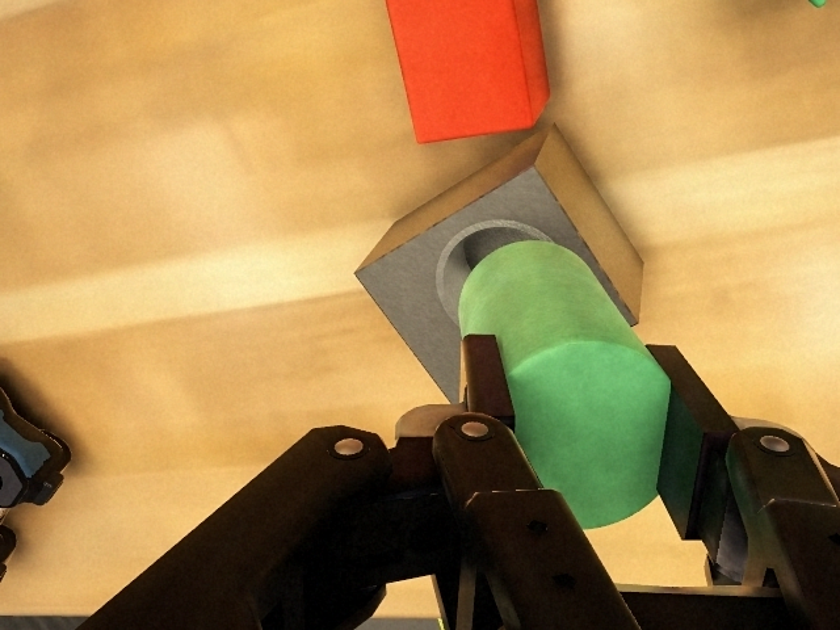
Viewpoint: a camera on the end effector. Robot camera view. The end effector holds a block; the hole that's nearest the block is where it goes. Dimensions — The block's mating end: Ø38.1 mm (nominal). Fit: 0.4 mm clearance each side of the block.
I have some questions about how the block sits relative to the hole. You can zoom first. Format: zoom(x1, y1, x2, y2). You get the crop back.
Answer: zoom(350, 100, 840, 590)
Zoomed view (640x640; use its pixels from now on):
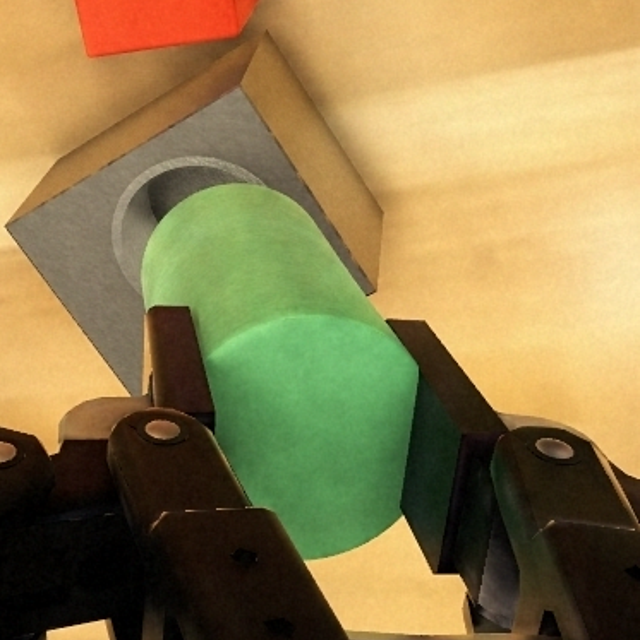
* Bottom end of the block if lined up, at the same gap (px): [172, 308]

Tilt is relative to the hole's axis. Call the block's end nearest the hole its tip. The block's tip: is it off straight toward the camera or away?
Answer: Away, by 13°.

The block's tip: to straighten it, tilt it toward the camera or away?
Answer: Toward, by 13°.

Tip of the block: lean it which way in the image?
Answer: Right
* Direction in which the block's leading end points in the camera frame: [0.00, -0.33, 0.94]
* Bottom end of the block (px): [234, 272]
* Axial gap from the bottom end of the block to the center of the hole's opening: 33 mm
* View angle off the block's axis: 20 degrees
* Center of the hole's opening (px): [200, 242]
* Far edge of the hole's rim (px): [176, 308]
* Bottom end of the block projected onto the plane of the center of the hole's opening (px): [255, 208]

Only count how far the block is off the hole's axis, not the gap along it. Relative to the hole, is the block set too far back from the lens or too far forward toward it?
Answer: Too far forward toward the lens, 13 mm.

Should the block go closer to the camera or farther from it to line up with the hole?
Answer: Farther
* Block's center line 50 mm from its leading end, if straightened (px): [188, 407]
